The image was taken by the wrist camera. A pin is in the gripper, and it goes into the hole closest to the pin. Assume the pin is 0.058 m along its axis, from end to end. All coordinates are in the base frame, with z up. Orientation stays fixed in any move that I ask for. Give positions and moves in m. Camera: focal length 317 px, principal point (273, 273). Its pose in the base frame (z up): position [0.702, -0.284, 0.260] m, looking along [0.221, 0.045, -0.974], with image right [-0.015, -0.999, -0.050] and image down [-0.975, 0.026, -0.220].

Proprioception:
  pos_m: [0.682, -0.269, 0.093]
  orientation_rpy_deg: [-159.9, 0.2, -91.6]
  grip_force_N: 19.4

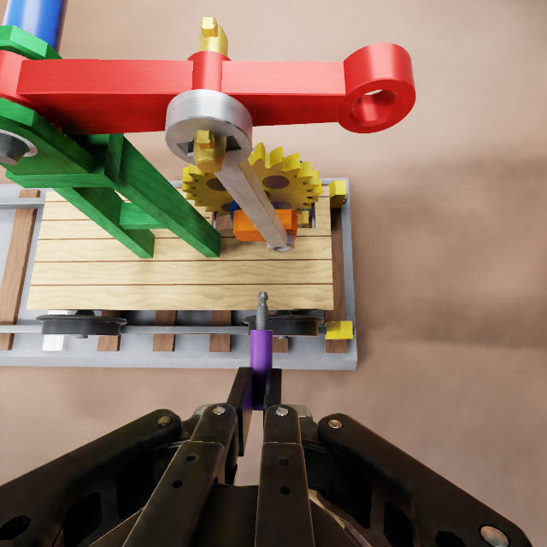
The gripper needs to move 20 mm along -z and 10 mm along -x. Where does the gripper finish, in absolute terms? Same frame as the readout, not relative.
[0.672, -0.269, 0.073]
